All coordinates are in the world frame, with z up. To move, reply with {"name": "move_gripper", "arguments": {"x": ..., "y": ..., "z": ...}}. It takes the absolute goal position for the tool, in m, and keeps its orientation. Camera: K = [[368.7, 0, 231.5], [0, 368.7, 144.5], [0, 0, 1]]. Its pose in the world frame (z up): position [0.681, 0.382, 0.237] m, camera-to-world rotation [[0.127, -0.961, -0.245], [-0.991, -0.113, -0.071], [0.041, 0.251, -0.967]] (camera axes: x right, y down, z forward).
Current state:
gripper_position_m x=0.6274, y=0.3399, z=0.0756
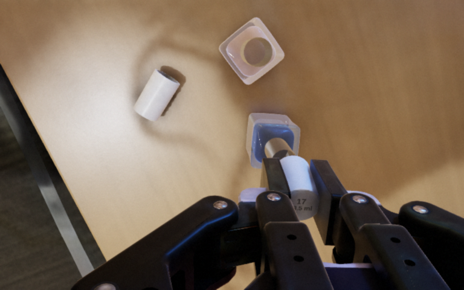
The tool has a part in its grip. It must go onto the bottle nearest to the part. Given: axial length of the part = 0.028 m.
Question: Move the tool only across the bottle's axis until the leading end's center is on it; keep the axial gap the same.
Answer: {"name": "move_gripper", "arguments": {"x": 0.6299, "y": 0.3431, "z": 0.0756}}
